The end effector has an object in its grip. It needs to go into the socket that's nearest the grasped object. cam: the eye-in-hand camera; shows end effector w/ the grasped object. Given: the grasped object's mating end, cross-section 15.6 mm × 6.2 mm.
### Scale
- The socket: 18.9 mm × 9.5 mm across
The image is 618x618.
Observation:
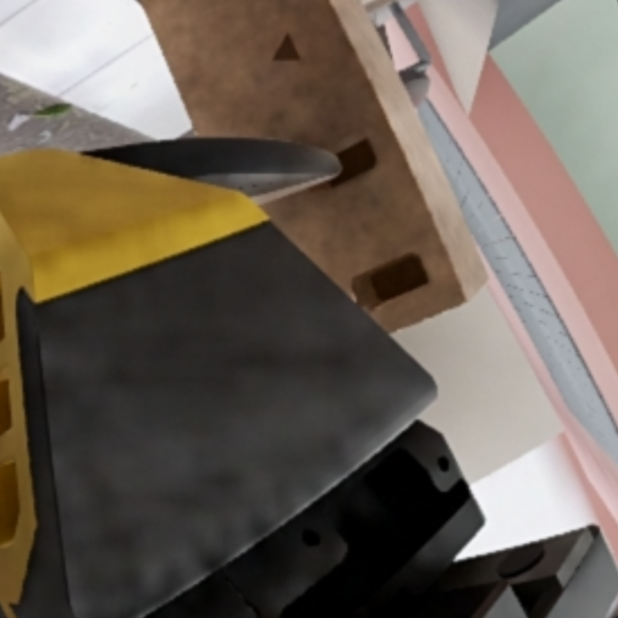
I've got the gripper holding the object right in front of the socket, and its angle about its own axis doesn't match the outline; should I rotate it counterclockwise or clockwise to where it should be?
Rotate it 5.8° clockwise.
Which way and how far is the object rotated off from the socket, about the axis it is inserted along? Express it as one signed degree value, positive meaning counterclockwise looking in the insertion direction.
+5.8°
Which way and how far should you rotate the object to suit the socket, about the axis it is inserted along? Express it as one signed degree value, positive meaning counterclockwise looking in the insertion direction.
-5.8°
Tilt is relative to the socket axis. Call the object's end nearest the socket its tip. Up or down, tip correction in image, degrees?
Down 4.1°
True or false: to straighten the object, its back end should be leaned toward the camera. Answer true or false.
true
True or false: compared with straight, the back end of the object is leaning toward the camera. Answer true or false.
false
